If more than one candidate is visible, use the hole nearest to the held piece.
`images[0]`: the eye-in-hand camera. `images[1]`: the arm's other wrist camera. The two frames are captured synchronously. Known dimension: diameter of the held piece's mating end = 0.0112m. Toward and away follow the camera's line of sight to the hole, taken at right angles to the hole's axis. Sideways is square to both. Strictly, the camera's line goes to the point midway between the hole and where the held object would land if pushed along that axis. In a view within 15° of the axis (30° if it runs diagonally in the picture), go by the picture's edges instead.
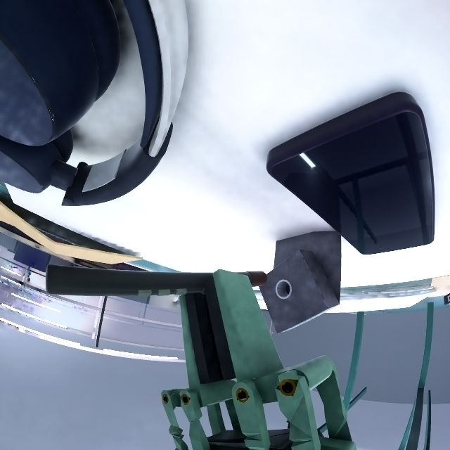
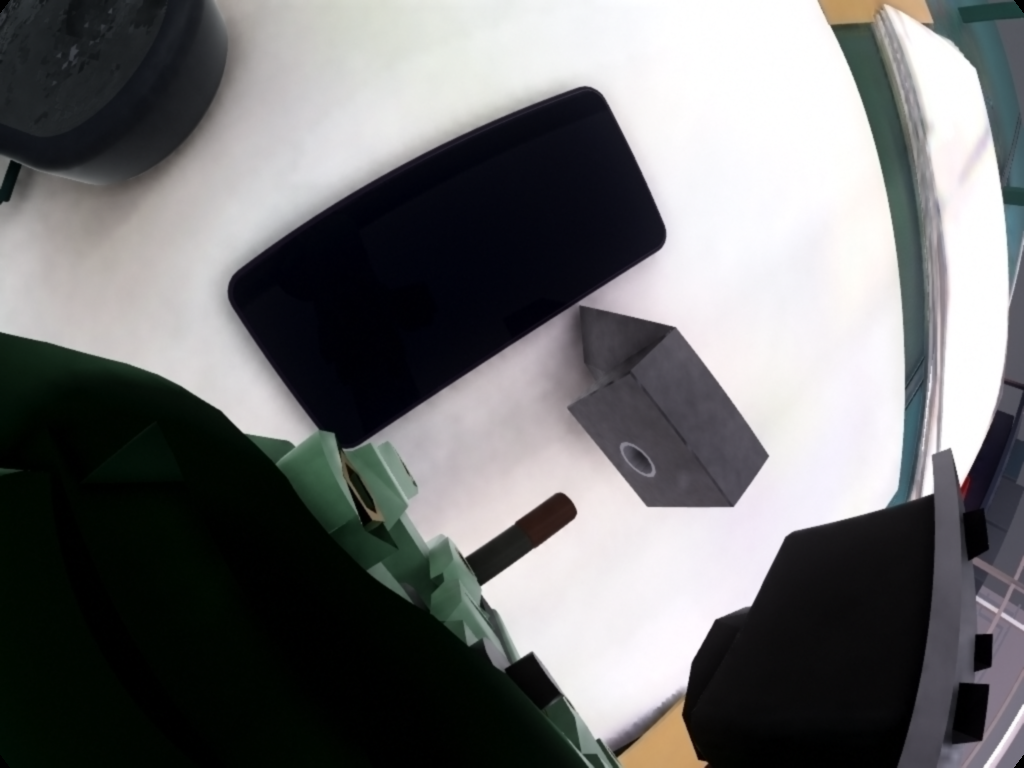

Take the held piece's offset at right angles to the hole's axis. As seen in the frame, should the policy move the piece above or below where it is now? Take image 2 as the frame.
Below

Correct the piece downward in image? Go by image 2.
Yes

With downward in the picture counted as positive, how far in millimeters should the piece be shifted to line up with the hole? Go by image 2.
+6 mm

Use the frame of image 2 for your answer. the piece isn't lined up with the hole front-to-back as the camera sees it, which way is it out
back, away from the camera

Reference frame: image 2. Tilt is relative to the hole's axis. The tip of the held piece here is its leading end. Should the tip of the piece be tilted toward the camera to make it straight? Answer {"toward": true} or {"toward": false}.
{"toward": true}

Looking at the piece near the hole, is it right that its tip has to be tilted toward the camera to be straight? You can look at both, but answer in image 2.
Yes

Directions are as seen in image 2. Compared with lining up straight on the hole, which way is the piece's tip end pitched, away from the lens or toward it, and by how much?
Away from the lens, 8°

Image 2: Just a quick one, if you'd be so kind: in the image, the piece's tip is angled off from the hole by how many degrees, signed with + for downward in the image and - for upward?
+6°

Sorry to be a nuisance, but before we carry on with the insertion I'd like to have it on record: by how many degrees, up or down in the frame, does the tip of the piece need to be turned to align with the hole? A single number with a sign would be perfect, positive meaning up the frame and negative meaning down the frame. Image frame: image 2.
+6°
